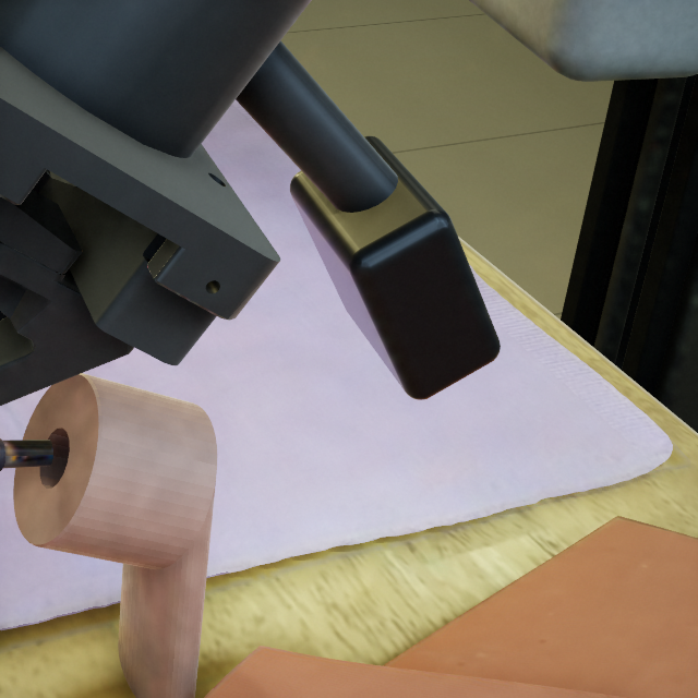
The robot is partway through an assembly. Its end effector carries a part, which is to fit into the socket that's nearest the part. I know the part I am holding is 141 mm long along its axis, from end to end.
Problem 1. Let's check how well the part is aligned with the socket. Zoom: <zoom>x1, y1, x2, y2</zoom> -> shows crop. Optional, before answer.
<zoom>0, 400, 120, 520</zoom>
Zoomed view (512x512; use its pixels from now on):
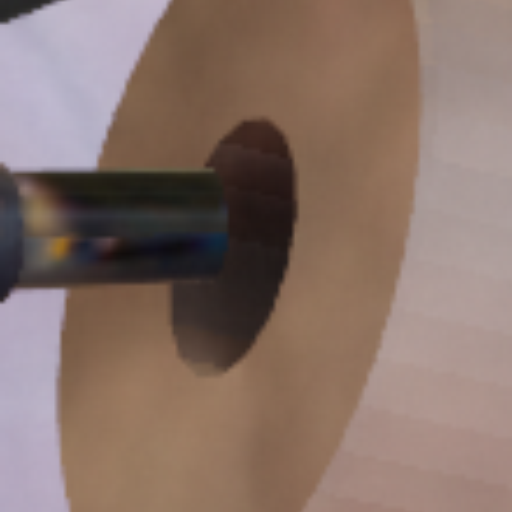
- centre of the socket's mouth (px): (232, 246)
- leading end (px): (212, 224)
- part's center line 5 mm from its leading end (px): (112, 226)
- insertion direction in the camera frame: [0.79, 0.25, 0.57]
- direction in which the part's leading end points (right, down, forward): [0.89, 0.02, 0.45]
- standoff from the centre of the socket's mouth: 2.5 mm
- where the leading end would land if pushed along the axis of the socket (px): (258, 235)
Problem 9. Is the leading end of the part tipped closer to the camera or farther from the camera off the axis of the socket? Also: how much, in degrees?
9 degrees closer
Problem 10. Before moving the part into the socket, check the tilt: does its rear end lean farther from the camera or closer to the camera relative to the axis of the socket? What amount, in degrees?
9 degrees farther
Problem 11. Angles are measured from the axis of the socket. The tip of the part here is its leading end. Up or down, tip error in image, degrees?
Up 13°
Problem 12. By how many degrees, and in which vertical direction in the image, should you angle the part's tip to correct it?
13° down
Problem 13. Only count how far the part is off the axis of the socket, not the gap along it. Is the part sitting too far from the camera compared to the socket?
No
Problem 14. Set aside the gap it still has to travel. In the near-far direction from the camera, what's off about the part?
It's too near the camera.
